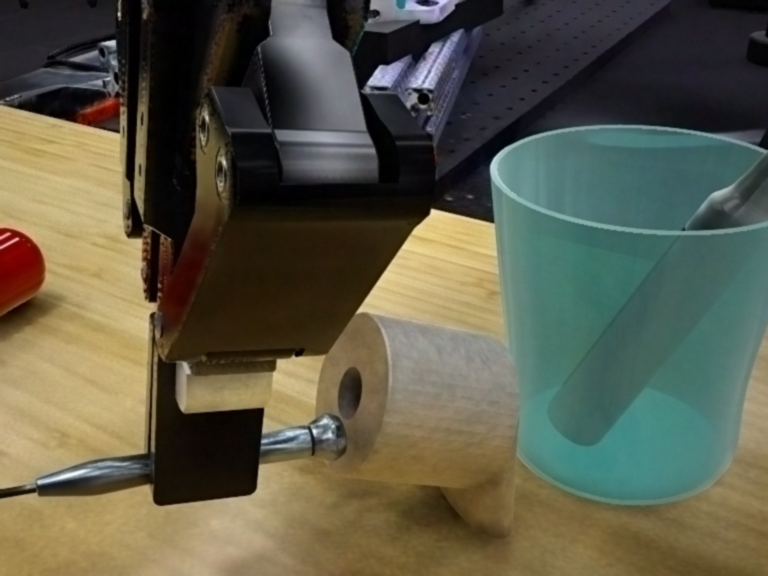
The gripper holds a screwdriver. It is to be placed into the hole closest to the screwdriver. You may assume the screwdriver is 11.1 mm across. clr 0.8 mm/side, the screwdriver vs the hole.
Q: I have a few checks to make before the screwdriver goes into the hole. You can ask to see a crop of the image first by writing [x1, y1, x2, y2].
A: [250, 330, 470, 550]
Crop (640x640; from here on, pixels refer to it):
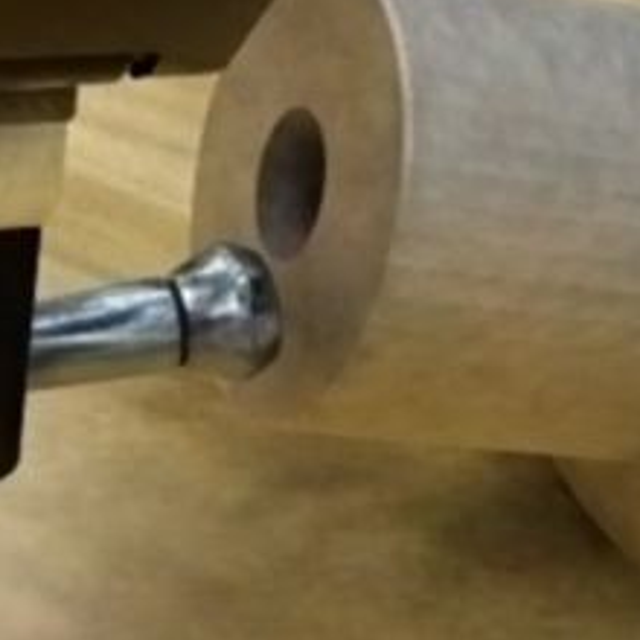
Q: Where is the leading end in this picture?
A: (267, 306)
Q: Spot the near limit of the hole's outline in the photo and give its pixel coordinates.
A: (324, 187)
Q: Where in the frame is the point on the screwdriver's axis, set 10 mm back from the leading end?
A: (143, 327)
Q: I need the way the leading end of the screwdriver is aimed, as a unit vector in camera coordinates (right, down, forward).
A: [0.94, -0.11, 0.33]
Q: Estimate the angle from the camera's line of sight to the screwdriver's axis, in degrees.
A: 74
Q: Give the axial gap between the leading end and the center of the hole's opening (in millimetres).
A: 3.1
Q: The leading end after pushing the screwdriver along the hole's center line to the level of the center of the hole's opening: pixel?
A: (302, 310)
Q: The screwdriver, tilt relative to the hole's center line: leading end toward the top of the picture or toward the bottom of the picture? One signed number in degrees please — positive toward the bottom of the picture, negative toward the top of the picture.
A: -16
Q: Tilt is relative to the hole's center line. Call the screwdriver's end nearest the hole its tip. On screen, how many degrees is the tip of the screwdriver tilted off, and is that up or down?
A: 16°, up
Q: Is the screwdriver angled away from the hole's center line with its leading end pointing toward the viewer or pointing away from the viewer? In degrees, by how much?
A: 9° toward
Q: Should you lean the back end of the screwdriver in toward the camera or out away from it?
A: toward
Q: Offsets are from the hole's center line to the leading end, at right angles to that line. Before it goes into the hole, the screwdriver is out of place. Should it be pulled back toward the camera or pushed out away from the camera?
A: Pushed out
